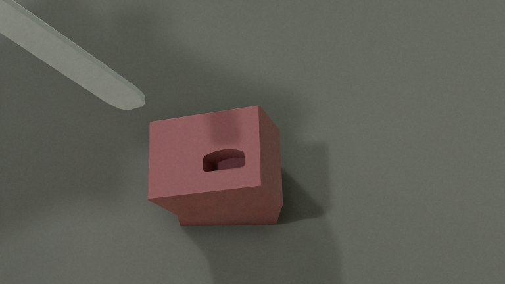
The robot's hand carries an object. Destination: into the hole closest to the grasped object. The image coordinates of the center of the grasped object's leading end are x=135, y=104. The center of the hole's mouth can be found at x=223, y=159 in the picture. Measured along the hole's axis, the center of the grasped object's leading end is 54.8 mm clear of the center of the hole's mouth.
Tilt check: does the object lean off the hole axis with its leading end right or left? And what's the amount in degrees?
Right, 11.5°
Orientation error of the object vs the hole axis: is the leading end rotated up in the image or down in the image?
Down
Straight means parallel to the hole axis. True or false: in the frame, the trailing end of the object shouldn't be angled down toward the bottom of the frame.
False
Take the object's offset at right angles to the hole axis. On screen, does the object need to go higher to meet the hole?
No
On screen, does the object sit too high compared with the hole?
Yes
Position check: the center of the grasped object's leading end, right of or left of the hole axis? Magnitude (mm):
Left, 6.9 mm
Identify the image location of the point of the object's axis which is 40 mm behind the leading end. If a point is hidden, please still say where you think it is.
x=33, y=35
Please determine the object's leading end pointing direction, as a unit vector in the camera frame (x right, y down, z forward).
[0.49, 0.38, 0.78]
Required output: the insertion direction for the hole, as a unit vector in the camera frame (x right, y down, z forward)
[0.31, 0.31, 0.90]
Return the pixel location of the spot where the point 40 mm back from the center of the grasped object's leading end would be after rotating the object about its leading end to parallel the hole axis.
x=57, y=43
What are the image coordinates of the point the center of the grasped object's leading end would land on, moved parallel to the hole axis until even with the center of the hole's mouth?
x=205, y=159
